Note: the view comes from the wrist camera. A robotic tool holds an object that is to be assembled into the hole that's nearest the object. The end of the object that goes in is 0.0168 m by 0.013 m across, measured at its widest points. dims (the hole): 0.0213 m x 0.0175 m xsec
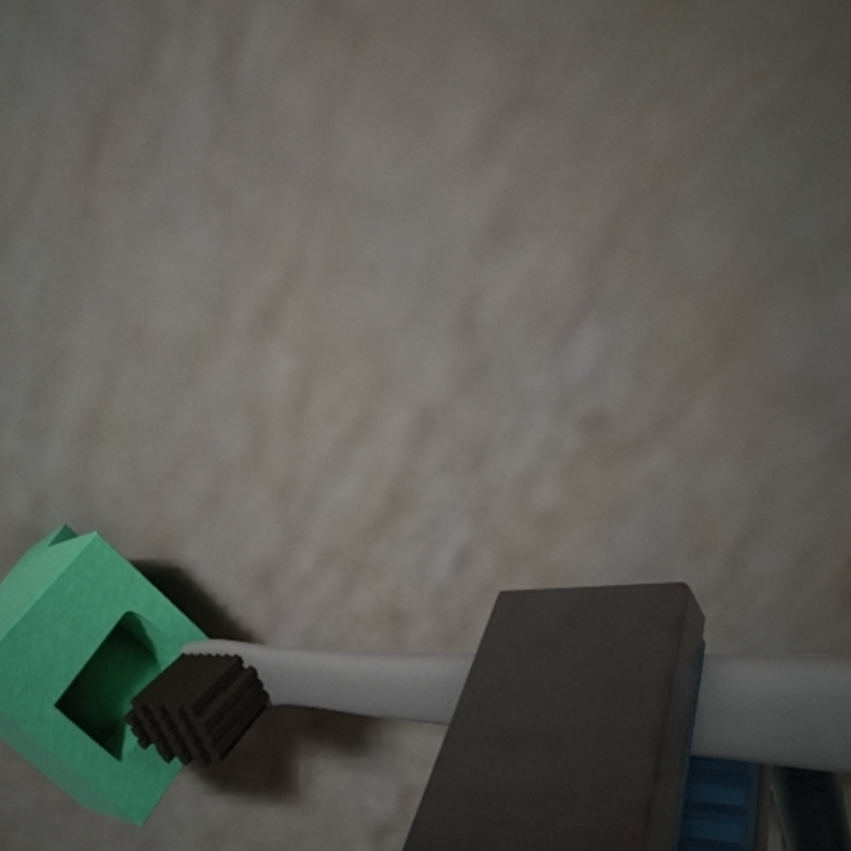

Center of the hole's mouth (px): x=127, y=682
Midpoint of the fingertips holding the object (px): x=633, y=674
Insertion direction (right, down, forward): [-0.61, 0.24, 0.75]
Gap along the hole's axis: 0.0104 m
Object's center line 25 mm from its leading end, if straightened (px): x=232, y=701
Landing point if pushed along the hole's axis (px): x=136, y=696
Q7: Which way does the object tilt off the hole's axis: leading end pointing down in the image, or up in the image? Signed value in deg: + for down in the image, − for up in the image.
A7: -1
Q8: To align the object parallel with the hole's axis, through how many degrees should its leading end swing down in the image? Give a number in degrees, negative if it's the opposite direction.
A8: 1
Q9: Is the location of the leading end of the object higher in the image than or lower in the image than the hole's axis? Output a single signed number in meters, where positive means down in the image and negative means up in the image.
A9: 0.0022
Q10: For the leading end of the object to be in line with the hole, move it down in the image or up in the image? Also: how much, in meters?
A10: 0.0022 m up
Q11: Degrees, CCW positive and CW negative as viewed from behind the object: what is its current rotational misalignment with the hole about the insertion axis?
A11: -14°
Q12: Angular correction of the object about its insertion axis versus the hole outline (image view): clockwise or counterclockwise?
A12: counterclockwise
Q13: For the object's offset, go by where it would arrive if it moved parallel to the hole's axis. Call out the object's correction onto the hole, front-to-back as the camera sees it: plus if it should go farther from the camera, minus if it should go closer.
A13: -2.0 mm
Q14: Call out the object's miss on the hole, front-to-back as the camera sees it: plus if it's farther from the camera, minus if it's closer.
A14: +2.0 mm
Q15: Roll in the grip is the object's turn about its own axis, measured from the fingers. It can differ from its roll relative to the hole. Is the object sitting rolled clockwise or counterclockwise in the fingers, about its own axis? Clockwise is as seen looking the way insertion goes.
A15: Clockwise
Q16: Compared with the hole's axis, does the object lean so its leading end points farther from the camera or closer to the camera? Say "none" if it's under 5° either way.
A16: Closer
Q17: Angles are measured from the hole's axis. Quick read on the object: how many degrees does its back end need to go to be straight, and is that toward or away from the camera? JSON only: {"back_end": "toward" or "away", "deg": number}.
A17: {"back_end": "toward", "deg": 14}
